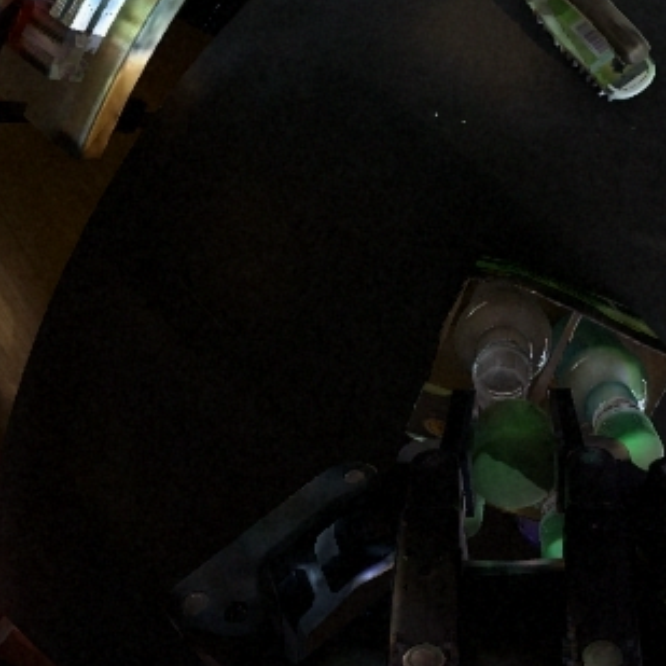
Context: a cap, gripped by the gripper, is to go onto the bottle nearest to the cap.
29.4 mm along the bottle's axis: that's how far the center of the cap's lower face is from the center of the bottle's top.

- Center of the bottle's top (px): [500, 391]
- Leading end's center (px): [513, 432]
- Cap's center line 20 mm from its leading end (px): [513, 469]
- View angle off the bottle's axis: 22 degrees
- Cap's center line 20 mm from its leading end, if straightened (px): [513, 465]
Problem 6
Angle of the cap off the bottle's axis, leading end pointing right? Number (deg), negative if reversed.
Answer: 0
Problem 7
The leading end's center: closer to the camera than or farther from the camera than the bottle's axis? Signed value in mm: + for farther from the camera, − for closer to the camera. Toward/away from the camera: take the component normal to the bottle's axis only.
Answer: 1.9
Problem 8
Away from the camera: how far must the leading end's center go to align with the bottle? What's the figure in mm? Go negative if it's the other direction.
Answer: -1.9
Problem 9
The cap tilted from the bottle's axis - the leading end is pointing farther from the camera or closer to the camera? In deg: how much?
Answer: Closer, 4 degrees
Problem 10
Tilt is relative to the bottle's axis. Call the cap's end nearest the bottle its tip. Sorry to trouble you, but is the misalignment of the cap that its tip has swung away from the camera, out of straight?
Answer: No
